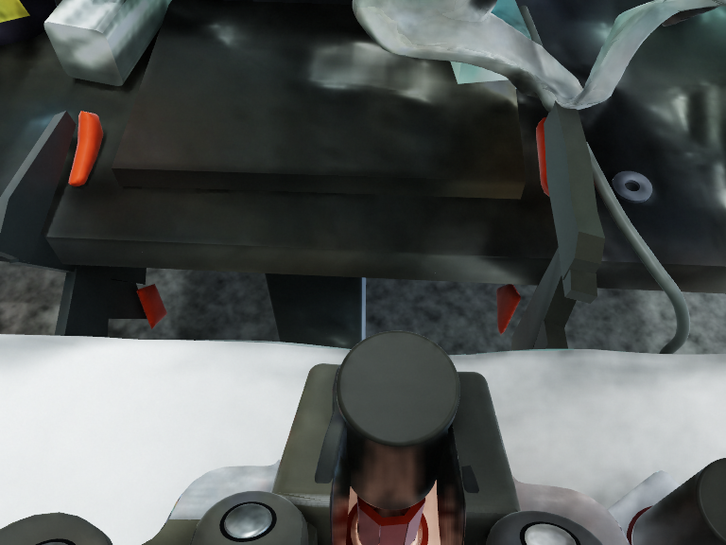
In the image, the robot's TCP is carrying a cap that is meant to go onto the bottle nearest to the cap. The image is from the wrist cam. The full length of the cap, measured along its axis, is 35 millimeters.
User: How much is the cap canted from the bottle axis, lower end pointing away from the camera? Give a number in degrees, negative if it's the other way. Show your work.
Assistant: If it were straight, the cap would be seen about 18° from end-on
It's seen about 17° from end-on
Its tail end leans 18 - 17 = 1° towards the camera, so its lower end points away from the camera
Answer: 1
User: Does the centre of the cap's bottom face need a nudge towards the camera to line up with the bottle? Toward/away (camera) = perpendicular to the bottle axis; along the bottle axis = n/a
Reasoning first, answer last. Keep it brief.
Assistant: Lower end at (391, 461), bottle at (390, 490)
Gap along the axis ≈ 2.5 mm
Pushed straight on, it lands at (391, 466)
Its miss has a component of 23.5 px away from the camera
Scale that way ≈ 5.56 px/mm
Offset = 23.5 / 5.56 = 4.2 mm
Answer: yes
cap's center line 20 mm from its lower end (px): (394, 422)
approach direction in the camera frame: [0.01, 0.56, 0.83]
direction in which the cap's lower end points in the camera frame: [0.01, 0.54, 0.84]
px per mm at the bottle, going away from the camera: 5.7
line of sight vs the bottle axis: 16°
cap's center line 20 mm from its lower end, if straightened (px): (395, 420)
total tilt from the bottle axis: 1°
